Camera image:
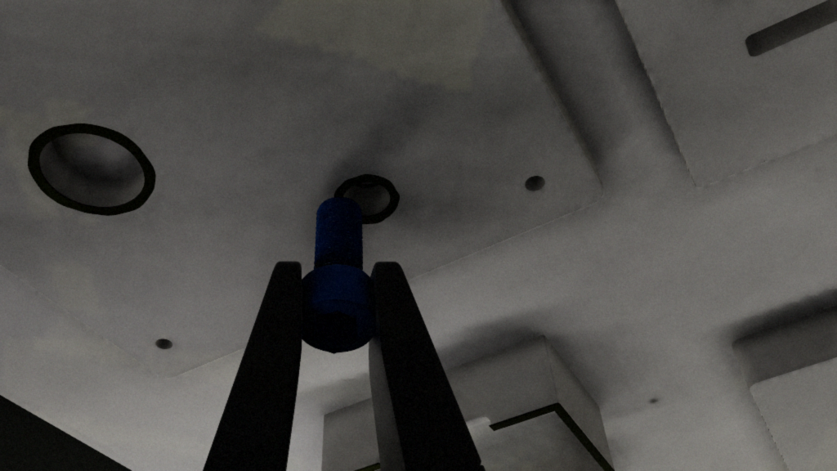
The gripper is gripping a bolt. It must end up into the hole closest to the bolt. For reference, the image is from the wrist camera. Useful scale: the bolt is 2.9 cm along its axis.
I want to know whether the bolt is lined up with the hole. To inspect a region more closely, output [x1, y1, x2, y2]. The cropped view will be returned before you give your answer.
[250, 80, 480, 310]
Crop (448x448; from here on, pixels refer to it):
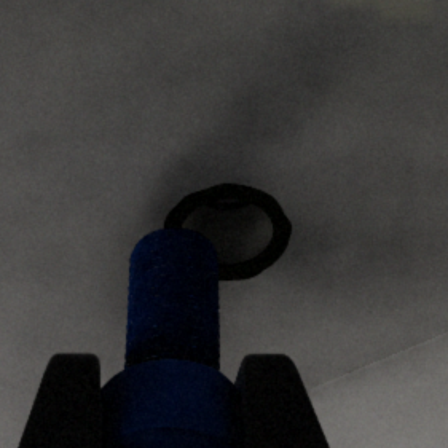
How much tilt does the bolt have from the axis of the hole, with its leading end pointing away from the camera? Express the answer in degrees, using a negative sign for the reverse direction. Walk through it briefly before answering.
If it were straight, the bolt would be seen about 43° from end-on
It's seen about 40° from end-on
Its tail end leans 43 - 40 = 3° nearer to the camera, so its leading end points further from the camera
Answer: 3
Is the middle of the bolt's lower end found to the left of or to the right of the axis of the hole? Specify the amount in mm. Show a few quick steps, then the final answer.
Leading end at (174, 256), hole at (227, 234)
Gap along the axis ≈ 4.5 mm
Pushed straight in, it lands at (175, 224)
Its miss has a component of 51.7 px to the left
Scale that way ≈ 10.41 px/mm
Offset = 51.7 / 10.41 = 5.0 mm
Answer: left, 5.0 mm
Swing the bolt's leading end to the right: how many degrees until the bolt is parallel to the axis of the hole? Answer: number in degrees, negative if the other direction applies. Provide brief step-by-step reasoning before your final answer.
Leading end at (174, 256)
20 mm back along its center line: (170, 407)
If it were straight, that would be at (169, 418)
The difference has a component of 1.4 px to the right
At about 11.86 px/mm, that's 1.4 / 11.86 = 0.1 mm
Its tail end leans asin(0.1 / 20) = 0° that way
Answer: 0
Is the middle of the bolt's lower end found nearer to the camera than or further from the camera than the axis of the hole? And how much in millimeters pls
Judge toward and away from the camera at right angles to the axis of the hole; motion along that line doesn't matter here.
nearer, 1.1 mm
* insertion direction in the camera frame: [-0.05, -0.71, 0.70]
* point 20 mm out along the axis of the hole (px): (227, 388)
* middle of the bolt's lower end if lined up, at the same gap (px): (227, 265)
